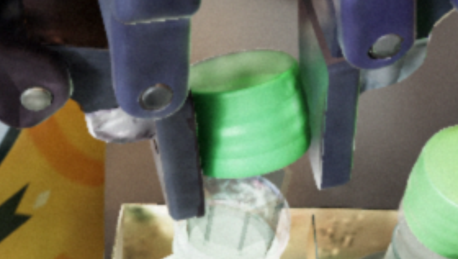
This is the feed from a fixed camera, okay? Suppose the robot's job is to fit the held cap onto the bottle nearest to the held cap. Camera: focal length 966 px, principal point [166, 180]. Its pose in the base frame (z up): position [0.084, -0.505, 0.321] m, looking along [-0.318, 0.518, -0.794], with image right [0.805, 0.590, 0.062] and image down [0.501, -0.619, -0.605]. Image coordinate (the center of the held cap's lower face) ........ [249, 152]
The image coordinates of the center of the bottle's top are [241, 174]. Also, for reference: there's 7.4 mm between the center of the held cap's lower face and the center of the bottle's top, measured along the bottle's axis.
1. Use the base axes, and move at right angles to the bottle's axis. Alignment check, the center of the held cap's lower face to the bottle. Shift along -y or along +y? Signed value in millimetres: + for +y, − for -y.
-0.3
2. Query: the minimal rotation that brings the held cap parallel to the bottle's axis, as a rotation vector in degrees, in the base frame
[14, 29, 0]
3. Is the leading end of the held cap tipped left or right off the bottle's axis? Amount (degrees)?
20 degrees right
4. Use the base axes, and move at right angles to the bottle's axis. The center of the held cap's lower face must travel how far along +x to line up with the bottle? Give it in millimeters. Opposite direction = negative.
-0.6
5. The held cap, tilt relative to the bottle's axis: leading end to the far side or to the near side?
Near side
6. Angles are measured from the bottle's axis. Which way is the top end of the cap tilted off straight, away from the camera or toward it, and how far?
Away from the camera, 26 degrees
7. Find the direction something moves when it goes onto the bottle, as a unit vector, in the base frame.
[0.00, 0.00, -1.00]
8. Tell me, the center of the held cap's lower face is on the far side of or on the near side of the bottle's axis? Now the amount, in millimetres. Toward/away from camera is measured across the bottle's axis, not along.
0.0 mm
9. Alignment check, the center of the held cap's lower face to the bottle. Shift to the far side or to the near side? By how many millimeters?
0.0 mm
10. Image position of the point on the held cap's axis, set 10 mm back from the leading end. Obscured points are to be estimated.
[240, 105]
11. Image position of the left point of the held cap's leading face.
[186, 159]
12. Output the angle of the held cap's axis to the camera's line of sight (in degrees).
67
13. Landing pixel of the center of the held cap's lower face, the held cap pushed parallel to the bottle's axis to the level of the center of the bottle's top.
[244, 174]
